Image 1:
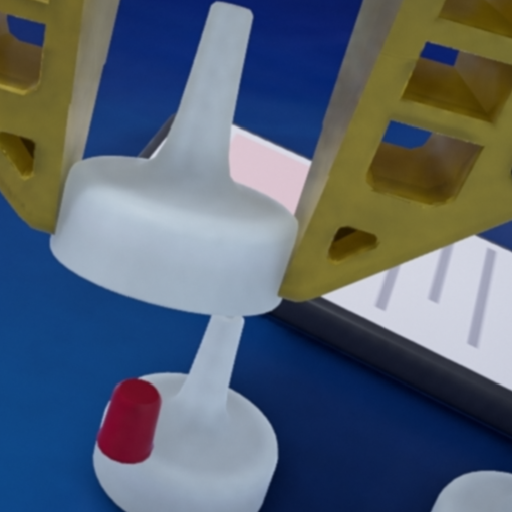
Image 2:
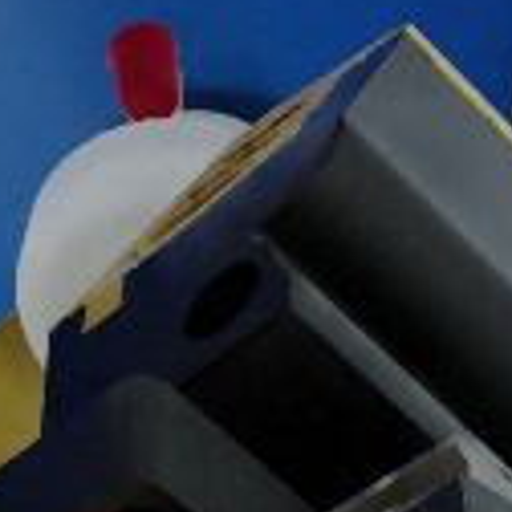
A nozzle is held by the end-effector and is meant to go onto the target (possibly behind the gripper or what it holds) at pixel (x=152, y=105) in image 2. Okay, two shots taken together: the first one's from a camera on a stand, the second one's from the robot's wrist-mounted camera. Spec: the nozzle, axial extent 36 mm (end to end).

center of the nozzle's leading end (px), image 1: (166, 269)
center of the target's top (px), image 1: (139, 391)
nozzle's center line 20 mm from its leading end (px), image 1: (202, 127)
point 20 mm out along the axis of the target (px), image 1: (170, 279)
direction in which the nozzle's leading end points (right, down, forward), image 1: [-0.24, 0.92, 0.30]
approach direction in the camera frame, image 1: [-0.23, 0.81, 0.54]
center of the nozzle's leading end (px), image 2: (180, 251)
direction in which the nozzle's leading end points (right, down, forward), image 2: [0.14, -0.53, 0.84]
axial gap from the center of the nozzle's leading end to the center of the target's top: 22.2 mm
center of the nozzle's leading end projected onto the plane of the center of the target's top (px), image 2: (156, 118)
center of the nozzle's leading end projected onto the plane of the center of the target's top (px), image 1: (131, 395)

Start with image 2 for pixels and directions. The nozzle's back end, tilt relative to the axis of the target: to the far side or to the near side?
near side

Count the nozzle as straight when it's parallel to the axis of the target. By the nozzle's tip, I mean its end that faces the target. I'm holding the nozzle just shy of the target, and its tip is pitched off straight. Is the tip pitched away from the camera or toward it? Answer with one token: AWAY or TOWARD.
AWAY

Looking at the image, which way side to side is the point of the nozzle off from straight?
Right

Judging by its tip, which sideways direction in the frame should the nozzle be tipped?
Left

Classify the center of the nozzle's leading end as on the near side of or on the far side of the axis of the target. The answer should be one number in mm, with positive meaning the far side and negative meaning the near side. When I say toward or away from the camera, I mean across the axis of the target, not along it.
1.9
